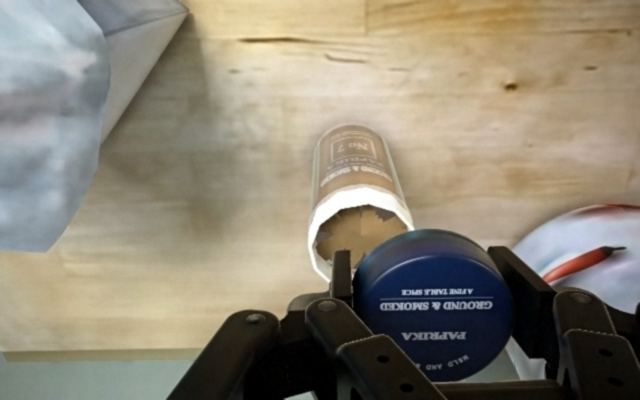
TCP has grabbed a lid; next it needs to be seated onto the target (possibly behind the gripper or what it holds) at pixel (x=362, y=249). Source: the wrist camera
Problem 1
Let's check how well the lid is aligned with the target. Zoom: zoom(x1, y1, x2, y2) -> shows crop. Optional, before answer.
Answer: zoom(240, 30, 590, 380)
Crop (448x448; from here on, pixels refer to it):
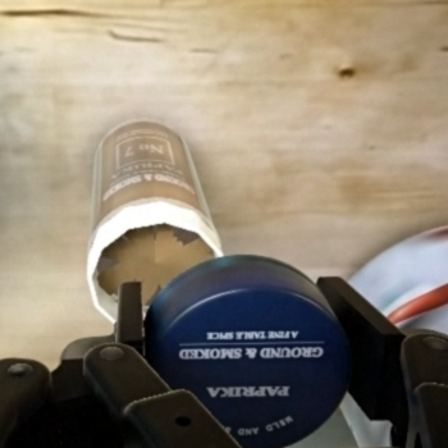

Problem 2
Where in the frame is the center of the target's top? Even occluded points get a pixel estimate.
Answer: (157, 280)

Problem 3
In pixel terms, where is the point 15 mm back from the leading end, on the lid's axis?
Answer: (247, 375)

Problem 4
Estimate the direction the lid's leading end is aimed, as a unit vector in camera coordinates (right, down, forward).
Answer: [0.02, -0.37, 0.93]

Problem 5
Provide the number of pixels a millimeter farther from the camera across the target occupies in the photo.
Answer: 2.6

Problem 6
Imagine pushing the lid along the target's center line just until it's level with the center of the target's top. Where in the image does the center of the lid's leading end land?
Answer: (213, 271)

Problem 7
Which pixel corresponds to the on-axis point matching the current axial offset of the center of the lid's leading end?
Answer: (167, 351)

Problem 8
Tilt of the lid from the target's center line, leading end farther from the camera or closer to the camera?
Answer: farther

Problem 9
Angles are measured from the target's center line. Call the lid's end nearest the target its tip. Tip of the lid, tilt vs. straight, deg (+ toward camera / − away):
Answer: -5°
